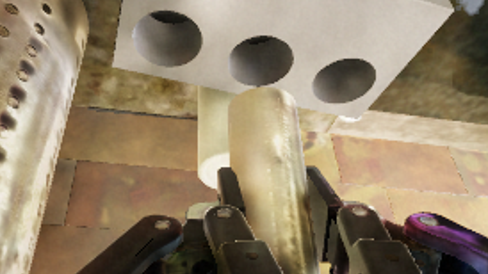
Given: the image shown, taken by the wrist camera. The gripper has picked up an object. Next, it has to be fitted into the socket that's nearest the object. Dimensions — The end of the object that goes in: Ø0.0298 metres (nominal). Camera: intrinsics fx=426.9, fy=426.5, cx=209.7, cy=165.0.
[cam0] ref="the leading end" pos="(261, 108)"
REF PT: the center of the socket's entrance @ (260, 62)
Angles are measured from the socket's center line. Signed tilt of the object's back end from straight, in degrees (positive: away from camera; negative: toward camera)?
+4°
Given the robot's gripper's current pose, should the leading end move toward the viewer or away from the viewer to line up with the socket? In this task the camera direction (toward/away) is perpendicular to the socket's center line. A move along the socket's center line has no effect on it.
Away
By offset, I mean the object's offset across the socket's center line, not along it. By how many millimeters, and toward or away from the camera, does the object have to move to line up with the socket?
2 mm away from the camera.
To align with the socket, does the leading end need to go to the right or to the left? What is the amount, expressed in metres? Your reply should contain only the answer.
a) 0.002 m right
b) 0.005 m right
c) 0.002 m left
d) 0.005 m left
a
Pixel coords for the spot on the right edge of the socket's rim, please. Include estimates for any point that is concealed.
(293, 58)
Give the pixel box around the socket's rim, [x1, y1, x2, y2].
[227, 35, 293, 86]
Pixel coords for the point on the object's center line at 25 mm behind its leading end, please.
(265, 157)
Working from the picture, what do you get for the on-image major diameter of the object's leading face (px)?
69
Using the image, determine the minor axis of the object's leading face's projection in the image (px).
42
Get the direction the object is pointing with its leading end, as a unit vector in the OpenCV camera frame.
[-0.01, -0.86, 0.51]
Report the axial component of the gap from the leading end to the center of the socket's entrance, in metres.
0.032
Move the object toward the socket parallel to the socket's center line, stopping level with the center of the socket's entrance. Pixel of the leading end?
(256, 59)
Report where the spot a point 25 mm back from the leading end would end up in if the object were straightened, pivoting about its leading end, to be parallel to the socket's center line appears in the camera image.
(265, 154)
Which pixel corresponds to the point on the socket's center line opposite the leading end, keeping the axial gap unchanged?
(265, 111)
